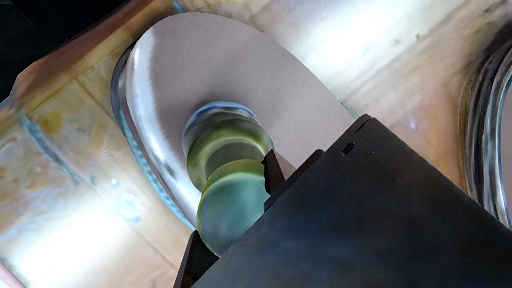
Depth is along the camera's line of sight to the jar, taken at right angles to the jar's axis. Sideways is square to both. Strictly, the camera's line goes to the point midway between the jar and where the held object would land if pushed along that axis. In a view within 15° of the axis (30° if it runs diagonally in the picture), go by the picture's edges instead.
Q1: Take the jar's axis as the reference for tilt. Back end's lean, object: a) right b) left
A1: b
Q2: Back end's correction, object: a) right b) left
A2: a
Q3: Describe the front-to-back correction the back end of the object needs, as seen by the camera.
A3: Leaning away from the camera
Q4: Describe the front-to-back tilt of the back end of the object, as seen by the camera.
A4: Leaning toward the camera
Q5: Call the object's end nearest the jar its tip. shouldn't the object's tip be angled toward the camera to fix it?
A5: yes
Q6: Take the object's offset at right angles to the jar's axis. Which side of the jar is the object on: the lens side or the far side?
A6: the far side
